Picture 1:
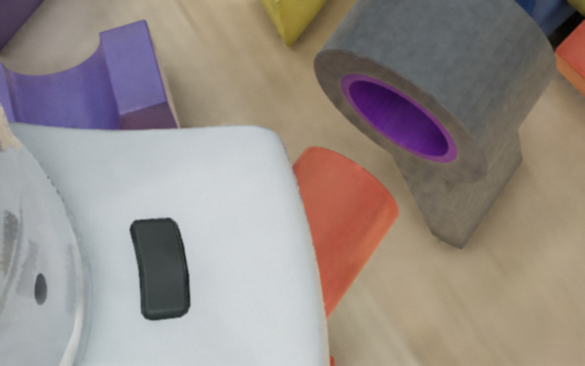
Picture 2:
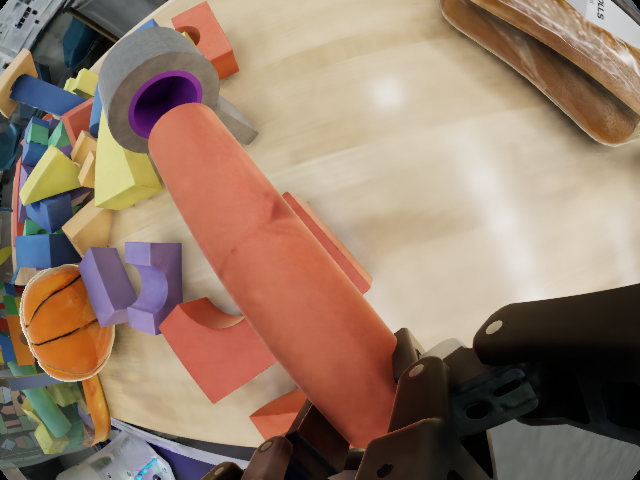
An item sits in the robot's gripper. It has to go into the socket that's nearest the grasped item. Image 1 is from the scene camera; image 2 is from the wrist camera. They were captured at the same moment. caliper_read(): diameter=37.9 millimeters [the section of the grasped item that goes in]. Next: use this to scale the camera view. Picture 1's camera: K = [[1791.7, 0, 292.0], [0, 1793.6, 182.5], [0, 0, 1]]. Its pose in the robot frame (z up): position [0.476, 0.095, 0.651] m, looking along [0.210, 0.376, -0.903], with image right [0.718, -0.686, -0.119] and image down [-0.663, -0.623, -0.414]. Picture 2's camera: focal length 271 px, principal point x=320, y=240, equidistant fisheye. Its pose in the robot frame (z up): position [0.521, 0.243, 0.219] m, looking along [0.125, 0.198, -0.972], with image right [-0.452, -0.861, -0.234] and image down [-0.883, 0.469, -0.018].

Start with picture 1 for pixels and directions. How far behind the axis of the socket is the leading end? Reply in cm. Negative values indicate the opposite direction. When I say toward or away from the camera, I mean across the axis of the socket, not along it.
-0.03
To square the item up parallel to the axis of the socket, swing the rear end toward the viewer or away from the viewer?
away
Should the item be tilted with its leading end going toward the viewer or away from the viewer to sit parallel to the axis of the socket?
toward
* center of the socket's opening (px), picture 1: x=398, y=118
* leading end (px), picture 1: x=351, y=183
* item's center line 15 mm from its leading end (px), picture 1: x=325, y=218
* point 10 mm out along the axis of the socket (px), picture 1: x=381, y=142
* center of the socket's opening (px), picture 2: x=166, y=106
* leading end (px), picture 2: x=183, y=135
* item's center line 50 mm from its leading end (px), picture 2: x=228, y=206
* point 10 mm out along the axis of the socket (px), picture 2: x=172, y=116
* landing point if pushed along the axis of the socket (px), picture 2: x=165, y=106
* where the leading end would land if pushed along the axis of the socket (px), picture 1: x=397, y=118
